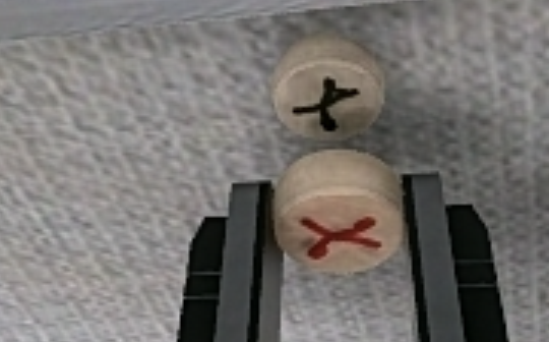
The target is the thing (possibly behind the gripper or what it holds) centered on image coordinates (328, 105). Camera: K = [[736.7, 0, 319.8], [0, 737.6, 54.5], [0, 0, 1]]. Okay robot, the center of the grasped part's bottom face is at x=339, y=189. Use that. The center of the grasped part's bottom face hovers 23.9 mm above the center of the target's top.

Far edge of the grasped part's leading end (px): x=339, y=229
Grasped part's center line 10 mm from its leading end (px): x=339, y=231
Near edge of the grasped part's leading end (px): x=339, y=144
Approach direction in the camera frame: [0.01, -0.62, 0.79]
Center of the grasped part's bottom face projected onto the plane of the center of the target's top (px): x=337, y=105
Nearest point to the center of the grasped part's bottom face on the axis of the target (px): x=328, y=189
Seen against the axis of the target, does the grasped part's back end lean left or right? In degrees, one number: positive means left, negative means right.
0
